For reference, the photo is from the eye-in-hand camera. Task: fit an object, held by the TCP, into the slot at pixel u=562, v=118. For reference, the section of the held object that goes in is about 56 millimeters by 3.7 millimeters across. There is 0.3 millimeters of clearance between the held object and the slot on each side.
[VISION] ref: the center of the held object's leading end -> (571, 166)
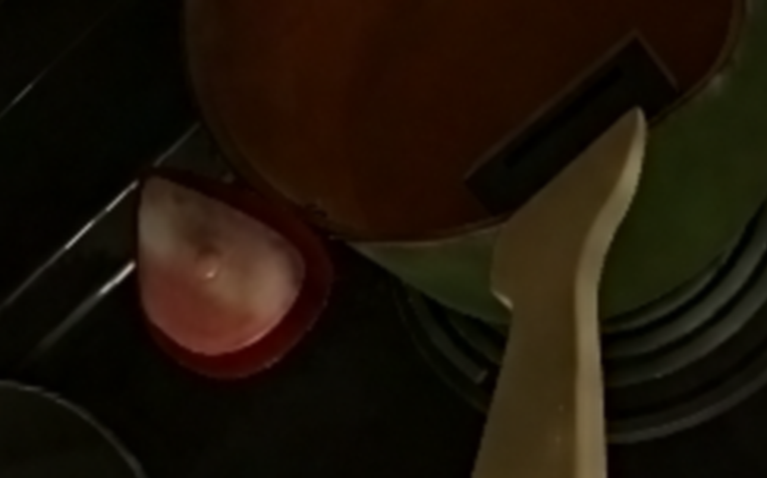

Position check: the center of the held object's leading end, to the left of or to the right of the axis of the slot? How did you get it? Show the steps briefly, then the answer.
Leading end at (571, 166), slot at (562, 118)
Gap along the axis ≈ 88.3 mm
Pushed straight in, it lands at (583, 114)
Its miss has a component of 21.7 px to the right
Scale that way ≈ 2.63 px/mm
Offset = 21.7 / 2.63 = 8.3 mm
Answer: right
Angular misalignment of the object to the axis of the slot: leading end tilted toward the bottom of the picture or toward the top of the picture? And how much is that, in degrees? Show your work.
Leading end at (571, 166)
50 mm back along its center line: (565, 211)
If it were straight, that would be at (561, 207)
The difference has a component of 3.8 px toward the bottom of the picture
At about 3.7 px/mm, that's 3.8 / 3.7 = 1.0 mm
Its rear end leans asin(1.0 / 50) = 1° that way, so its leading end points toward the top of the picture
Answer: 1 degree up
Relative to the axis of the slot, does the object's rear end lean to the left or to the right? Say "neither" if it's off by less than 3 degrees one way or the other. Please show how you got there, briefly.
Leading end at (571, 166)
50 mm back along its center line: (565, 211)
If it were straight, that would be at (561, 207)
The difference has a component of 3.7 px to the right
At about 3.76 px/mm, that's 3.7 / 3.76 = 1.0 mm
Its rear end leans asin(1.0 / 50) = 1° that way, so its leading end points to the left
Answer: neither
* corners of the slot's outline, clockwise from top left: (502, 160), (617, 65), (624, 74), (509, 169)
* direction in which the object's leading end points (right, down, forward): [0.05, -0.44, 0.90]
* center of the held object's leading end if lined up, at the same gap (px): (544, 170)
